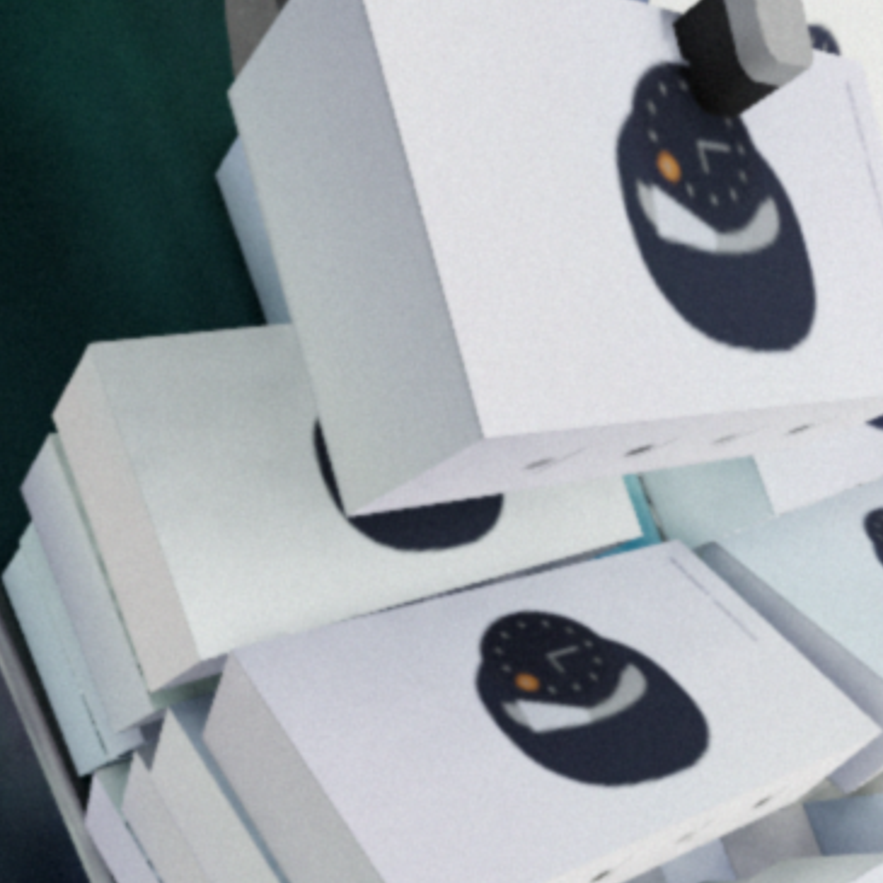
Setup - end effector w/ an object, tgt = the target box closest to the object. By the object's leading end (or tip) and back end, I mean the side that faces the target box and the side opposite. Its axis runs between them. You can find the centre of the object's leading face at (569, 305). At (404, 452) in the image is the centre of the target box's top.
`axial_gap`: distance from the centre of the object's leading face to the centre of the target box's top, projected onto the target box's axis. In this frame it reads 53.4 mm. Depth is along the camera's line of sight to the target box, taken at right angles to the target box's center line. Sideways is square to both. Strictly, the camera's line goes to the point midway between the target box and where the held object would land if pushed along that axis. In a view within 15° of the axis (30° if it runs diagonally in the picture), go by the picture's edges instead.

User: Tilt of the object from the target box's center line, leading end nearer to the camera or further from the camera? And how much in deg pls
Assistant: Nearer, 2°
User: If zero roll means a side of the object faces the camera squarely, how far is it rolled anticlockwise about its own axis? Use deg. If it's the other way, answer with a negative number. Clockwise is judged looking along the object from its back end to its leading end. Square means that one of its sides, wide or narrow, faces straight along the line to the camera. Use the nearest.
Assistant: -20
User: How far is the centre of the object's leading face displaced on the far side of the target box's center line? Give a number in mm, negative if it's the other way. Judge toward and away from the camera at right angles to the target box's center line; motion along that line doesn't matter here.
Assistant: 11.3
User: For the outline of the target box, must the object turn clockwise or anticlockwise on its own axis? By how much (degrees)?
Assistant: Anticlockwise, 2°
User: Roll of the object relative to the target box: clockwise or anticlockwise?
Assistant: Clockwise
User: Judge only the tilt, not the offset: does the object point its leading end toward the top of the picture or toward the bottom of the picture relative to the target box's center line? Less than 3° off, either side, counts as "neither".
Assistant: Up
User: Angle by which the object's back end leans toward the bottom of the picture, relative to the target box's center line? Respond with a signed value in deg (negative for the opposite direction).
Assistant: 4
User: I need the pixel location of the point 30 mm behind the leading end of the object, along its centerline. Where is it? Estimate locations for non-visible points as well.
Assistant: (696, 220)
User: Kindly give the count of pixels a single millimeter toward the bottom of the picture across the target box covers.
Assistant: 3.7
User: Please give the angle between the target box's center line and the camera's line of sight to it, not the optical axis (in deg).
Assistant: 45°
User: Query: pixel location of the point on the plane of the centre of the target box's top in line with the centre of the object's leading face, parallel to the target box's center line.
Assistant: (420, 421)
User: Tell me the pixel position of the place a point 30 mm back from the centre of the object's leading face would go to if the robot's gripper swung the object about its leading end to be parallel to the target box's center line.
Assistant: (688, 212)
